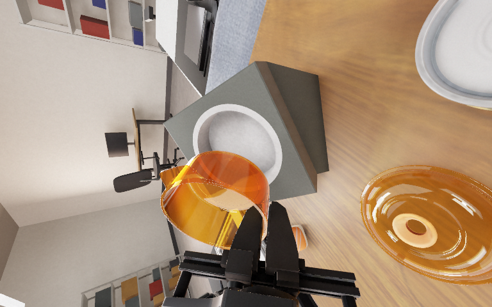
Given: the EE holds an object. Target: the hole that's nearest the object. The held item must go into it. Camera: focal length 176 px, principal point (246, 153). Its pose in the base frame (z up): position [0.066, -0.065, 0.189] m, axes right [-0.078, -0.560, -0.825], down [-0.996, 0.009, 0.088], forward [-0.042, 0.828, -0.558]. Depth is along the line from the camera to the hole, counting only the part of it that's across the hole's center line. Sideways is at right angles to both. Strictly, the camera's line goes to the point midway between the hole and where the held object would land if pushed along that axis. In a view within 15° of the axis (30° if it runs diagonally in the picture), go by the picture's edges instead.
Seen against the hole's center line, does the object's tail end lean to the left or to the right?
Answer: Right

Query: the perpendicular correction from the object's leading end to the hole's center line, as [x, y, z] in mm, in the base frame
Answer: [20.4, -7.7, 4.7]

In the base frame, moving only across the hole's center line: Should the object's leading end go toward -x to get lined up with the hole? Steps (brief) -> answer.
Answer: Move to the right ≈ -13.8 mm, along [-0.70, -0.41, -0.59]
Move further from the camera ≈ -17.5 mm, along [-0.62, 0.76, 0.19]
x: -13.8 × -0.7 + -17.5 × -0.62 = 20.5 mm
Final answer: No

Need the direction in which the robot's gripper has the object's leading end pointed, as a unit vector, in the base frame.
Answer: [0.53, 0.54, -0.65]

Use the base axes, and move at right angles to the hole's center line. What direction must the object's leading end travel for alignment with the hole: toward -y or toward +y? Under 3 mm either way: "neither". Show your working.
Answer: Move to the right ≈ -13.8 mm, along [-0.70, -0.41, -0.59]
Move further from the camera ≈ -17.5 mm, along [-0.62, 0.76, 0.19]
y: -13.8 × -0.41 + -17.5 × 0.76 = -7.6 mm
Final answer: -y

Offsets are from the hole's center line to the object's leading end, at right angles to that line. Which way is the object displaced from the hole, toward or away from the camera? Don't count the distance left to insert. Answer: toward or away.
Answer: away
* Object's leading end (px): (226, 184)
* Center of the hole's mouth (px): (233, 152)
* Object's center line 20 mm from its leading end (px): (220, 201)
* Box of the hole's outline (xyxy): [197, 110, 275, 187]
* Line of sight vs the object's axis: 49°
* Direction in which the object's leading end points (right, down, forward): [0.19, -0.58, 0.79]
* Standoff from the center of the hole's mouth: 21.7 mm
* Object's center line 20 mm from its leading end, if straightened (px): (216, 197)
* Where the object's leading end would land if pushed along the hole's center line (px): (235, 172)
